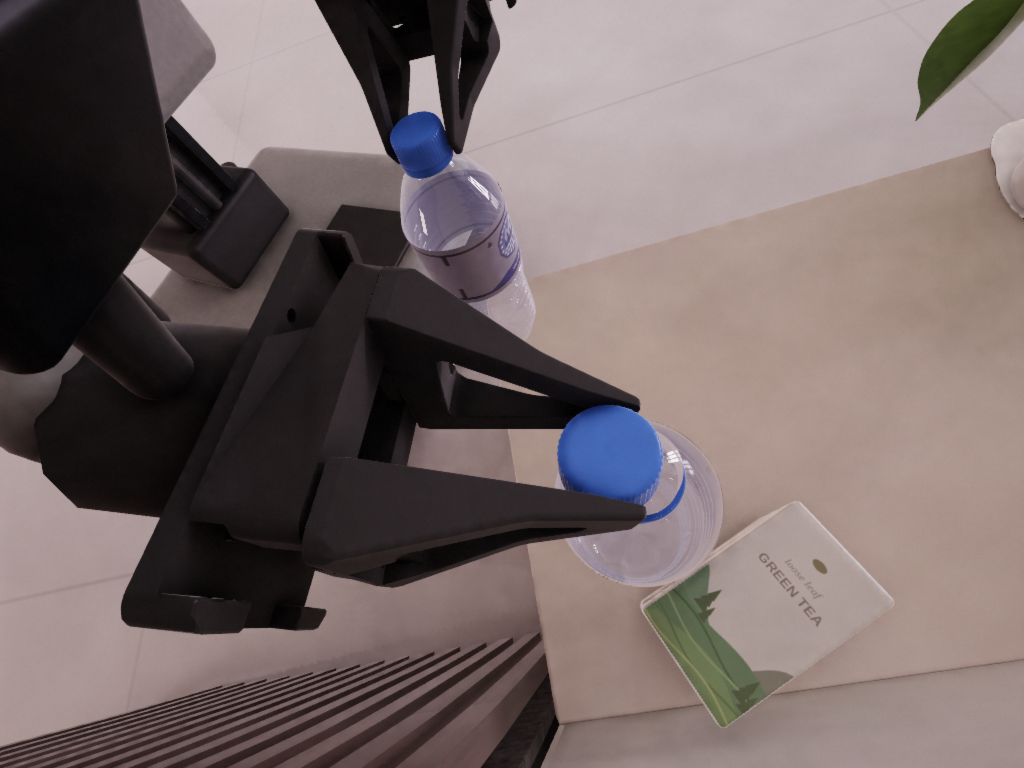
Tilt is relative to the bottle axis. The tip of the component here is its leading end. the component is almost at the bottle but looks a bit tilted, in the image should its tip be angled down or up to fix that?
its tip should be angled up.
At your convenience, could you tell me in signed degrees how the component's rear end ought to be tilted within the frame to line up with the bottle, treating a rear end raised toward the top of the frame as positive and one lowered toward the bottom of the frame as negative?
-5°
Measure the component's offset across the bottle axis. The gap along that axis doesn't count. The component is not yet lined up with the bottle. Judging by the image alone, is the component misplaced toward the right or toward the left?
Toward the left
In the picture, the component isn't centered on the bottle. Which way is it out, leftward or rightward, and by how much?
Leftward, 9.0 mm
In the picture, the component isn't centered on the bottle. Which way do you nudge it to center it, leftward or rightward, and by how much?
Rightward, 9.0 mm
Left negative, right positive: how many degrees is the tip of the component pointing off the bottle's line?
-3°
